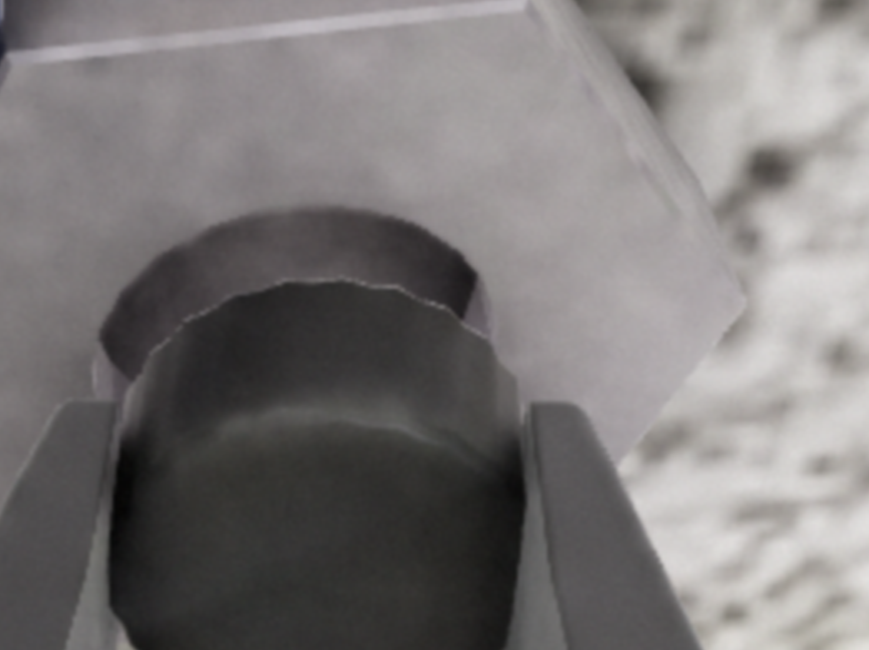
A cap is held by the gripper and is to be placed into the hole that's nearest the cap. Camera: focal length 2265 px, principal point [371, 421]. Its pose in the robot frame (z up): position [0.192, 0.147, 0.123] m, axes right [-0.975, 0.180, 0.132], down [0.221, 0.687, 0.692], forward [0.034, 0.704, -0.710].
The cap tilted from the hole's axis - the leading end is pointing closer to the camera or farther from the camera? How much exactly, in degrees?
7 deg farther
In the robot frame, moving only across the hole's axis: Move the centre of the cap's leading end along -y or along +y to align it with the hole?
+y
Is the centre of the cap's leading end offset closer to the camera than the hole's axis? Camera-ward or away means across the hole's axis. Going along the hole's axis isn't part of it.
yes
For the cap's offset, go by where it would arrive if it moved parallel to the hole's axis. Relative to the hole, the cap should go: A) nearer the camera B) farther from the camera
B
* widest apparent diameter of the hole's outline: 409 px
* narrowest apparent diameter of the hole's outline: 293 px
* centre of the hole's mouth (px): [296, 363]
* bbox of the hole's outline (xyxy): [91, 204, 497, 504]
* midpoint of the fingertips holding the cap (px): [316, 466]
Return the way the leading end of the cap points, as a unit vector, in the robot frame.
[-0.11, 0.12, -0.99]
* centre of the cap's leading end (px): [324, 438]
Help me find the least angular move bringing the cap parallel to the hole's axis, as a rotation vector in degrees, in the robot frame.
[-7, -6, 0]
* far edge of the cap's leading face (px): [346, 590]
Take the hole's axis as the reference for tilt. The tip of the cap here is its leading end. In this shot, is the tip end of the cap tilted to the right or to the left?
It's tilted to the right.
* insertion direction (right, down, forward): [-0.13, -0.69, 0.71]
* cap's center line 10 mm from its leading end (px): [321, 547]
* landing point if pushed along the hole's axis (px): [302, 309]
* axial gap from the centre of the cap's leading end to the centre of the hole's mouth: 11.9 mm
